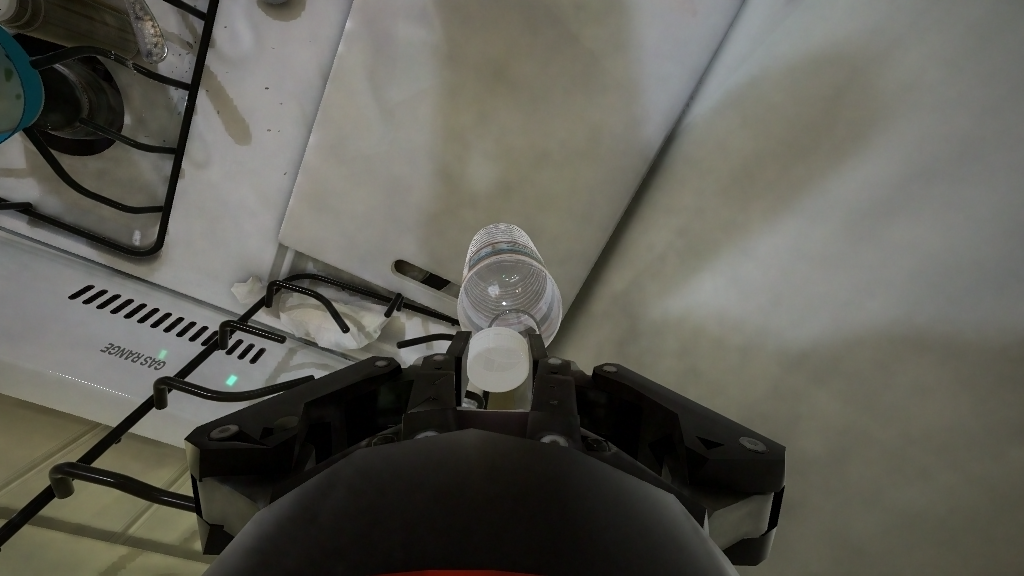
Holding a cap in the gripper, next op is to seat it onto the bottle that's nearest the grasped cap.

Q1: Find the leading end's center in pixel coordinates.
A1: (497, 352)
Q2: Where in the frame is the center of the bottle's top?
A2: (514, 335)
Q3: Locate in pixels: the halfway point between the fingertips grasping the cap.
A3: (498, 353)
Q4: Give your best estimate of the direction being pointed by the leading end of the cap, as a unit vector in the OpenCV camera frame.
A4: [-0.04, -0.49, 0.87]
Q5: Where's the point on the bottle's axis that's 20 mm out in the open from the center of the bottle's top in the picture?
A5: (517, 354)
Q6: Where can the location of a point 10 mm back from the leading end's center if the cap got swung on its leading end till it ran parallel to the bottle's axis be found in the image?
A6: (498, 363)
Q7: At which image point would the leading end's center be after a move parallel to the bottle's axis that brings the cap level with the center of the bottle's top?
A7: (496, 336)
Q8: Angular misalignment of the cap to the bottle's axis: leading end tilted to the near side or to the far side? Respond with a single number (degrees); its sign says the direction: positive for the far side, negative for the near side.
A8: -11
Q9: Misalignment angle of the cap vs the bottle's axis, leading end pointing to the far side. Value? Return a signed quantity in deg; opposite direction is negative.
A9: -11
